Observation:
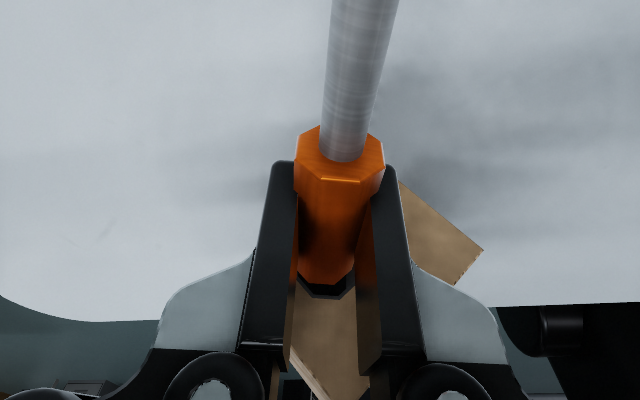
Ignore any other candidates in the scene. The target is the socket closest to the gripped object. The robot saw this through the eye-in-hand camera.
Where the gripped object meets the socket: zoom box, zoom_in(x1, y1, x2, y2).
zoom_in(150, 60, 480, 390)
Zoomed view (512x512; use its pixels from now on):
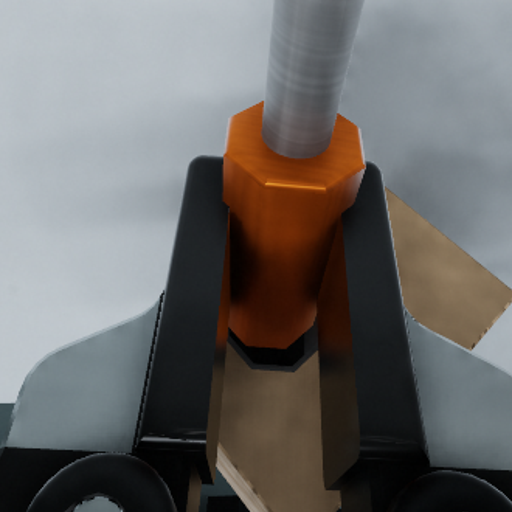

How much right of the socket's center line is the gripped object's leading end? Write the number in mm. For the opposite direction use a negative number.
-2.0

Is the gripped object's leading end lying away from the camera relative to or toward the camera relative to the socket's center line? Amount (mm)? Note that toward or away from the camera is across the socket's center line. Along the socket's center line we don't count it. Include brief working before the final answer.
Leading end at [267, 307], socket at [274, 321]
Gap along the axis ≈ 9.9 mm
Pushed straight in, it lands at [262, 327]
Its miss has a component of 9.4 px toward the camera
Scale that way ≈ 4.81 px/mm
Offset = 9.4 / 4.81 = 2.0 mm
So: Toward, 2.0 mm

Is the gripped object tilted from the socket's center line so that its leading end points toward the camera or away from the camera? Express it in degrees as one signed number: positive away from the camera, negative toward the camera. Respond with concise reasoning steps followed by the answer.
Leading end at [267, 307]
50 mm back along its center line: [309, 55]
If it were straight, that would be at [319, 93]
The difference has a component of 37.3 px away from the camera
At about 6.9 px/mm, that's 37.3 / 6.9 = 5.4 mm
Its rear end leans asin(5.4 / 50) = 6° that way, so its leading end points toward the camera
So: -6

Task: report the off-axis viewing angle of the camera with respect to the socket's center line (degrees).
22°

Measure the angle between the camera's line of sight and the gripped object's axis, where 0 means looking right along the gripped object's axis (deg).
30°

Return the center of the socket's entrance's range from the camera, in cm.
9.5 cm
